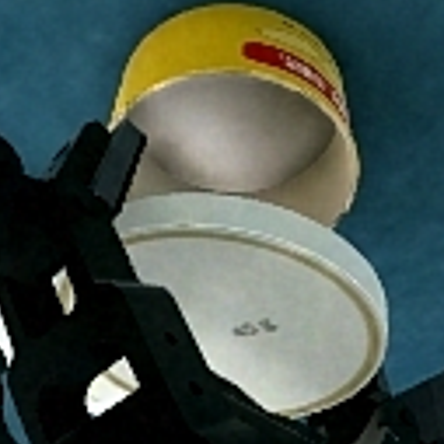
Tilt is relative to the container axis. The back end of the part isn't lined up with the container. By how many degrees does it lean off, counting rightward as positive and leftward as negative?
-6°

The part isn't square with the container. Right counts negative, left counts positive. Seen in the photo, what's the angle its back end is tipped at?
6°

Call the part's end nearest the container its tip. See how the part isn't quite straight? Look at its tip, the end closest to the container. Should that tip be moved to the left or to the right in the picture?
Left

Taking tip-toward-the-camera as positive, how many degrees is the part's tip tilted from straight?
2 degrees

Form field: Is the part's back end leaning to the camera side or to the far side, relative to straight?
The back end leans 2° to the far side.

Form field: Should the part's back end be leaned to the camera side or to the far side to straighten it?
The back end should be leaned 2° to the camera side.
